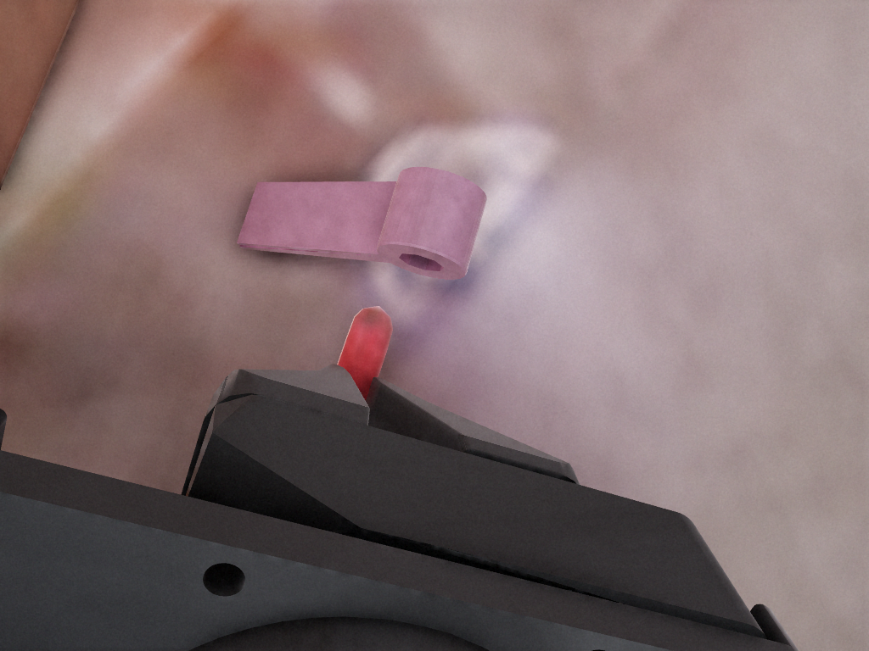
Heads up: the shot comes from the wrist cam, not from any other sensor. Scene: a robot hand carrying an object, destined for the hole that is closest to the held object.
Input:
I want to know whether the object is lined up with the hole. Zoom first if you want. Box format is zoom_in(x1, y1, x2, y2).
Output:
zoom_in(310, 210, 530, 430)
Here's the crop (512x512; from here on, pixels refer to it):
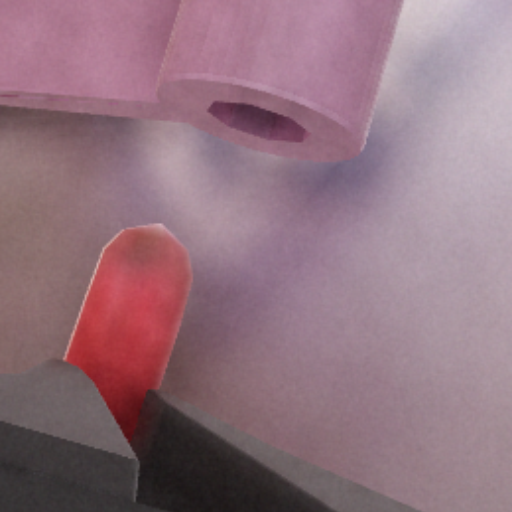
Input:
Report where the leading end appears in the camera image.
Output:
[159, 222]
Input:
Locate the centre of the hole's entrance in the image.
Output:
[258, 122]
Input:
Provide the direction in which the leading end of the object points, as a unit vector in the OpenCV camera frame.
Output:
[0.30, -0.95, -0.05]
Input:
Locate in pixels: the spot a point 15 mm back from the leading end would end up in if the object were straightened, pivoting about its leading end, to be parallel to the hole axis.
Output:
[116, 368]
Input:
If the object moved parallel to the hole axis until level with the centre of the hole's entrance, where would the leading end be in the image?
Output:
[196, 98]
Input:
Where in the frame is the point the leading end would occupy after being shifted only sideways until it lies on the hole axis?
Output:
[222, 245]
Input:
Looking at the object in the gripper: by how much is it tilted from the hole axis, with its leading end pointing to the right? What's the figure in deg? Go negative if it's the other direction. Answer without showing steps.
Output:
1
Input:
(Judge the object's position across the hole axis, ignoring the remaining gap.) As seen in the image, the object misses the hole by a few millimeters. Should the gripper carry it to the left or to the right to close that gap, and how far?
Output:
To the right, 6.6 mm
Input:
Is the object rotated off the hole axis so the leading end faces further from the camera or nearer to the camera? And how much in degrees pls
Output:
Nearer, 15°
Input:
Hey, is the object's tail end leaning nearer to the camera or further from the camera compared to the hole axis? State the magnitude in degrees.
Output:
Further, 15°
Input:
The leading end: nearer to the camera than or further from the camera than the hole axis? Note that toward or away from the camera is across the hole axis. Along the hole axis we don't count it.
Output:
Nearer
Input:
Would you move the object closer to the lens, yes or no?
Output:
No
